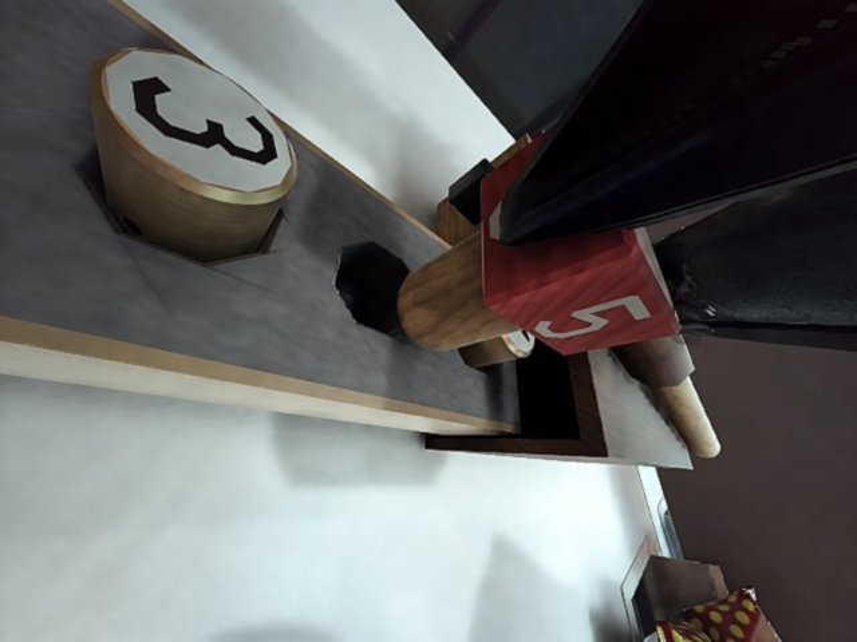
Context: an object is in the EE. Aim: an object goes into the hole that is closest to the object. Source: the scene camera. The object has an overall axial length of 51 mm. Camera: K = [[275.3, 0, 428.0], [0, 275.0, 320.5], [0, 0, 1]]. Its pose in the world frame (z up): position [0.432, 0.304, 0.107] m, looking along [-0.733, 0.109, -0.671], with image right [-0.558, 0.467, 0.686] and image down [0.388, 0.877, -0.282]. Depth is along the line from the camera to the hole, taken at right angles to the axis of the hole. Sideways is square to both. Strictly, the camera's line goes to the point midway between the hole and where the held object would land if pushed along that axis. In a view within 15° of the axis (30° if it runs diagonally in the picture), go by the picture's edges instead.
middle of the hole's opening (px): (382, 286)
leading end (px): (425, 312)
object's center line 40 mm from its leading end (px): (569, 251)
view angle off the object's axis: 48°
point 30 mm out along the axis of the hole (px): (461, 236)
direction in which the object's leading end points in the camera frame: [-0.69, 0.27, 0.67]
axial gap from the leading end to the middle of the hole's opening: 7.4 mm
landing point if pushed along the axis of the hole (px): (408, 320)
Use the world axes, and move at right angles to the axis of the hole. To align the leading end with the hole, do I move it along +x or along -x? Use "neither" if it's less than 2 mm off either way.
+x
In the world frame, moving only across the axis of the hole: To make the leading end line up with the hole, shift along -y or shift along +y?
-y
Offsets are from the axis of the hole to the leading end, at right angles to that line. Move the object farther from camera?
No
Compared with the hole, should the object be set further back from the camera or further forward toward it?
Further forward
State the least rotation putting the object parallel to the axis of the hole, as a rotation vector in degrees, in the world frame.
[1, 0, 0]
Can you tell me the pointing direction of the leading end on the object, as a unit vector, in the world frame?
[0.00, -0.01, -1.00]
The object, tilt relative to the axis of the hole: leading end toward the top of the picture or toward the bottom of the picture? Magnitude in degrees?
up, 1°
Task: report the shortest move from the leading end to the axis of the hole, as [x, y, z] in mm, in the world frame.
[2.8, -12.6, 0.0]
